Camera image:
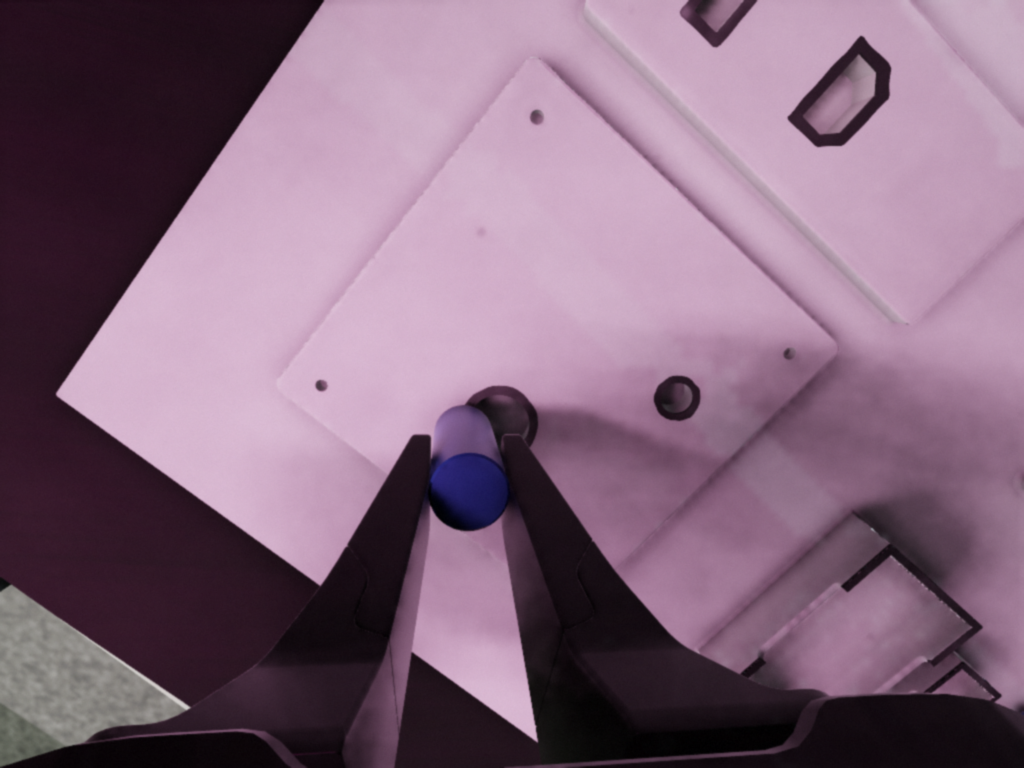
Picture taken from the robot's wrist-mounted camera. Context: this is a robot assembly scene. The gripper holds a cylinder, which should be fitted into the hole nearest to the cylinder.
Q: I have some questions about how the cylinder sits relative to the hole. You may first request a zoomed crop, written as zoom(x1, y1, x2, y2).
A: zoom(340, 320, 560, 540)
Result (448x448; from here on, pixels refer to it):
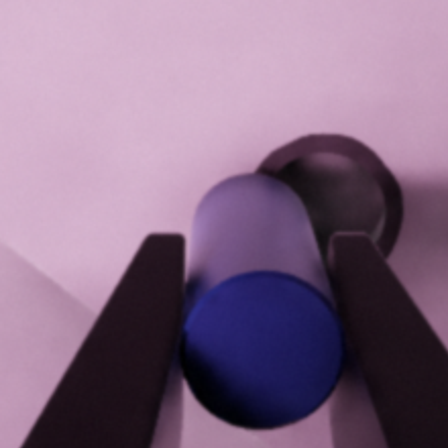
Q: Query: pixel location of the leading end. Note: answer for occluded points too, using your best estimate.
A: [250, 230]
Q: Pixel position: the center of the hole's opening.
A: [323, 212]
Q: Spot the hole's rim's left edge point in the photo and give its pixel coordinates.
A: [261, 200]
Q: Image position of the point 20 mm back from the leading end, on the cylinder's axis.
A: [254, 269]
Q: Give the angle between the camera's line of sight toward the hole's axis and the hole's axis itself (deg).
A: 19
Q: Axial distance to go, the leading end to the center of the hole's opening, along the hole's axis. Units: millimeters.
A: 2 mm
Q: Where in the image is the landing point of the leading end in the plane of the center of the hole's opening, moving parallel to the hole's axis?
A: [251, 226]
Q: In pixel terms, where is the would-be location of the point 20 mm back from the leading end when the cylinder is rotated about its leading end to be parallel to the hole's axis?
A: [234, 285]
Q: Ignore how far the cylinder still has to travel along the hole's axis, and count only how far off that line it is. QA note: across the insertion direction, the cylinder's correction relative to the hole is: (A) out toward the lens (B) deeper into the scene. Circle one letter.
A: A
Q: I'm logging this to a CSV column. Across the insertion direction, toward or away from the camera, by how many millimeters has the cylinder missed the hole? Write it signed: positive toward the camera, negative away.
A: -4
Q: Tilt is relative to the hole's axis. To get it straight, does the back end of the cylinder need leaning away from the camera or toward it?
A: Away from the camera
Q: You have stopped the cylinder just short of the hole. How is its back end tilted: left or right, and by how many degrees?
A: Right, 6°
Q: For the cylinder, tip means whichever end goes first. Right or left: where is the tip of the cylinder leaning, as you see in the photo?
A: left
